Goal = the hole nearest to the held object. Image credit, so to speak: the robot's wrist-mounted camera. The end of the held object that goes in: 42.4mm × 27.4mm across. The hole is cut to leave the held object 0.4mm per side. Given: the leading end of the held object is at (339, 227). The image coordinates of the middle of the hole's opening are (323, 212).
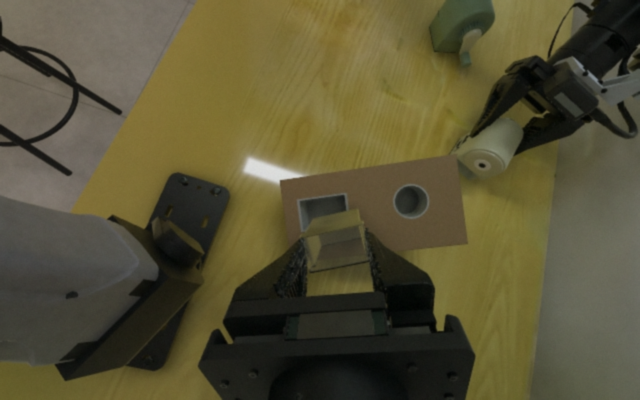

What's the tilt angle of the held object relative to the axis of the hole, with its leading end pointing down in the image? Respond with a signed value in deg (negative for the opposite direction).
-8
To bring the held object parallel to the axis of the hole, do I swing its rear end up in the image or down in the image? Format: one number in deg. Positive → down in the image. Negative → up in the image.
-8
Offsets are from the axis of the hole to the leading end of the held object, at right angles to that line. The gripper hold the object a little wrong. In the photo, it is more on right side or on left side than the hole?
Right side
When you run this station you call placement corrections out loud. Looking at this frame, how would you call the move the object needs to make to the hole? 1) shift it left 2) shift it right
1
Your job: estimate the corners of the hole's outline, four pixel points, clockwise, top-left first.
(299, 200), (344, 194), (348, 224), (303, 230)
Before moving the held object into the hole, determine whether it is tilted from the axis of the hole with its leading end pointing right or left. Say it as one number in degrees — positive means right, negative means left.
-1
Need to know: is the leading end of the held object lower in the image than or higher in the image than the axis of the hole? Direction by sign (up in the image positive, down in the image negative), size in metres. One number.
-0.0131
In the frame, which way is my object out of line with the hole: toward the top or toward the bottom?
bottom
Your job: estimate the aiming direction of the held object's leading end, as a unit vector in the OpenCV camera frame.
[0.12, -0.17, 0.98]
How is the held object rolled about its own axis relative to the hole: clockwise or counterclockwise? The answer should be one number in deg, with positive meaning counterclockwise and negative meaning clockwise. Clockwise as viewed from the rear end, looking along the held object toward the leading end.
6
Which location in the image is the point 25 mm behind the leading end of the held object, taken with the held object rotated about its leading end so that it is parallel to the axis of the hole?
(337, 231)
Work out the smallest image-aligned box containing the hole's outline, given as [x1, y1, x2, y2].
[299, 194, 348, 230]
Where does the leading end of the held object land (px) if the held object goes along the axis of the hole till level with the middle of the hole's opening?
(339, 226)
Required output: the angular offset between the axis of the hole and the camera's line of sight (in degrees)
8
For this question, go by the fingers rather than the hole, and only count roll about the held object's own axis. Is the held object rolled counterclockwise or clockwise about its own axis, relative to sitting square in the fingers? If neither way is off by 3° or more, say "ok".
Counterclockwise
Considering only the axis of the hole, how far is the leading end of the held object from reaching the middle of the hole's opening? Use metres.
Can't tell exactly from nearly end-on: probably 0.0000 to 0.0190 m. A look from the side would settle it.
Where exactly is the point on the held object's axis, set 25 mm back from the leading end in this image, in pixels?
(337, 235)
